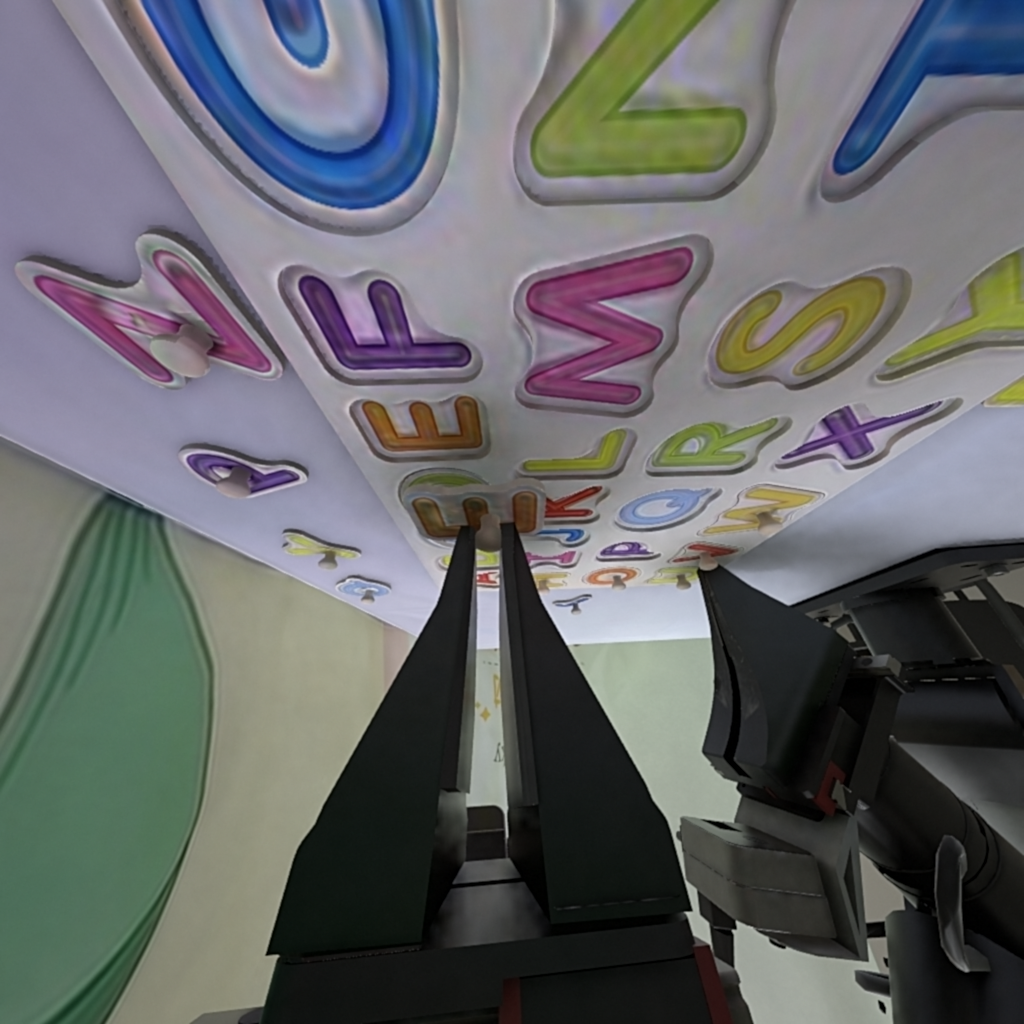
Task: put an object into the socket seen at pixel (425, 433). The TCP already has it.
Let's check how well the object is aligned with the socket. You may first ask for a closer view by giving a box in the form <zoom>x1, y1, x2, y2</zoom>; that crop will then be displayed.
<zoom>200, 280, 670, 750</zoom>
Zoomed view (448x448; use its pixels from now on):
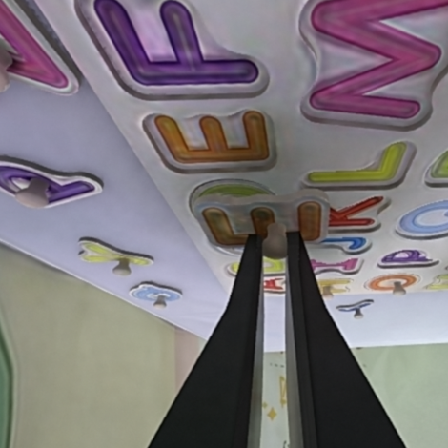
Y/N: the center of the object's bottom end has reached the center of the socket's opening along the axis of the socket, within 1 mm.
no
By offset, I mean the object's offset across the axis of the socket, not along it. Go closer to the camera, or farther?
Closer.
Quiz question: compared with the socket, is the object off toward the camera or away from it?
Away from it
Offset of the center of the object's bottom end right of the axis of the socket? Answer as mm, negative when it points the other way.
20
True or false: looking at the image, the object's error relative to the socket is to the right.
True
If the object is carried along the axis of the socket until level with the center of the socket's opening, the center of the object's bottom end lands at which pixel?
(266, 160)
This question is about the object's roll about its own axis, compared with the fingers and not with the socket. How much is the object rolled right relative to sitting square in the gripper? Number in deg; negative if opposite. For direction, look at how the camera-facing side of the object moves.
-7
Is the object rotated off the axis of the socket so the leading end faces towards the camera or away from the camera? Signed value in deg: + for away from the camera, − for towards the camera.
3
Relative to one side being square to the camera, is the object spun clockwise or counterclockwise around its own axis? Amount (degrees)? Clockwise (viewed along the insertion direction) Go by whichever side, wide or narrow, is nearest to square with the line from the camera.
8 degrees counterclockwise
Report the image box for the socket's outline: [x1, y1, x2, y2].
[143, 108, 277, 174]
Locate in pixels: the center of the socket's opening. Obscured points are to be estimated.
(215, 145)
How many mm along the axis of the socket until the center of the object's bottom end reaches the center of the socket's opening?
27 mm
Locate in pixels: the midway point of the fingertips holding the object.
(276, 256)
